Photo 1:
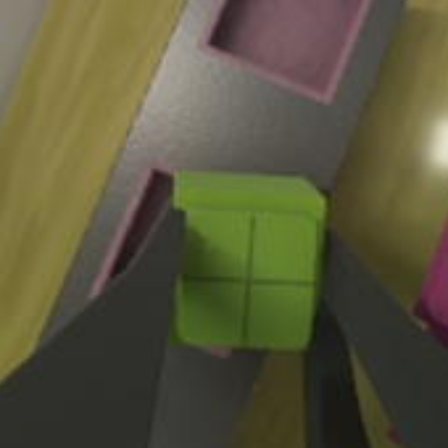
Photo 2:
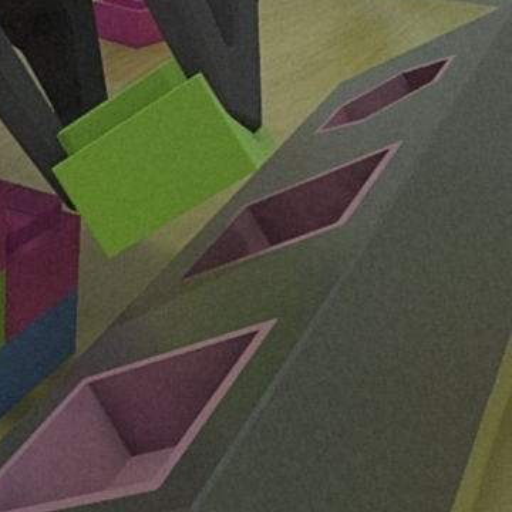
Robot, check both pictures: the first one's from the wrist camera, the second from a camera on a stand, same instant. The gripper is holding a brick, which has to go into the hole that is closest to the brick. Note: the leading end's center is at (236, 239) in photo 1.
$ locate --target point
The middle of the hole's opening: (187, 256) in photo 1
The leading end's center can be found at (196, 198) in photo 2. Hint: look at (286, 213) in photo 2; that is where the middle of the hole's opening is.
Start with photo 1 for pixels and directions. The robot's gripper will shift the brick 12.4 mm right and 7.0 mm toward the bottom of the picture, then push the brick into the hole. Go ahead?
Not yet. That move goes the wrong way. Swing the brick's tail end 3° left and 6° toward the top of the picture, pivoting on its leading end. Roll it 19° clockwise, as seen from its tail end. Shift the brick 12.4 mm left and 7.0 mm toward the bottom of the picture. Then push it straight in.
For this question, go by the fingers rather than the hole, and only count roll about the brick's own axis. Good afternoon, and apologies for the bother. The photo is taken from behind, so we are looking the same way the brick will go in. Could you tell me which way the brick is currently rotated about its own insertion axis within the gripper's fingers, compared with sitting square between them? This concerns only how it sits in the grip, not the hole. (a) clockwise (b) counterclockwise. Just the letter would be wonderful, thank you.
b
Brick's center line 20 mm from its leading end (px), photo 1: (246, 272)
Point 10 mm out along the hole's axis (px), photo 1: (185, 267)
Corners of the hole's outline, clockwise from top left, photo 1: (153, 167), (274, 220), (222, 348), (99, 293)
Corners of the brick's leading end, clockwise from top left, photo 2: (107, 259), (147, 222), (278, 143), (258, 169)
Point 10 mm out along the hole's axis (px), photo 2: (260, 169)
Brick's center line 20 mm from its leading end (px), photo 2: (140, 109)
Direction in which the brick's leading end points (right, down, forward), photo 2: [0.53, 0.85, -0.03]
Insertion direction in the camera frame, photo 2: [0.51, 0.86, 0.08]
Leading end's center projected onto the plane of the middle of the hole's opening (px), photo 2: (228, 252)
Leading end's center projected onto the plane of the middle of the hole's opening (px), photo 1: (234, 229)
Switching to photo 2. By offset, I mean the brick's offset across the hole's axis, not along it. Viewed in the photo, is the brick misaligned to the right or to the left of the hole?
Left
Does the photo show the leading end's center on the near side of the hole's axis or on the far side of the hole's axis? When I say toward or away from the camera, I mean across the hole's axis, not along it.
Near side
